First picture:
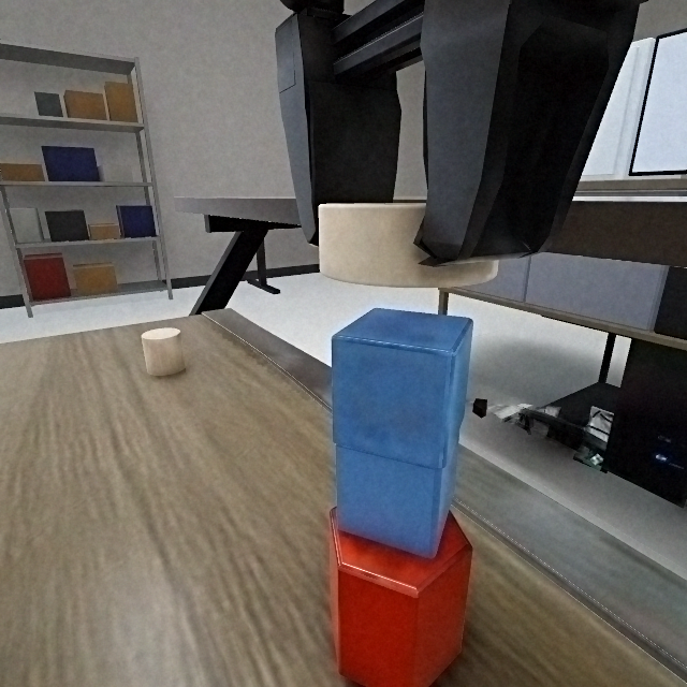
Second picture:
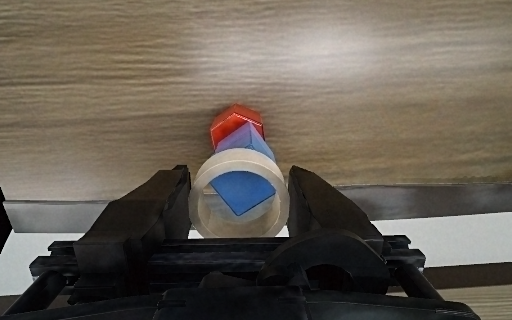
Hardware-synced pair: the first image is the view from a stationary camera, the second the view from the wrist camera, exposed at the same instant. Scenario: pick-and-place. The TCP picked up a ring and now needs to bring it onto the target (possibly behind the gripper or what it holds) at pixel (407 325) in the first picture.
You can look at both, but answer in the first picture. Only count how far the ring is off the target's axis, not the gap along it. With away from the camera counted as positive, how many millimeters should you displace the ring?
3 mm
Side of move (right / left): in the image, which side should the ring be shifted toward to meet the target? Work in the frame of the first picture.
Right
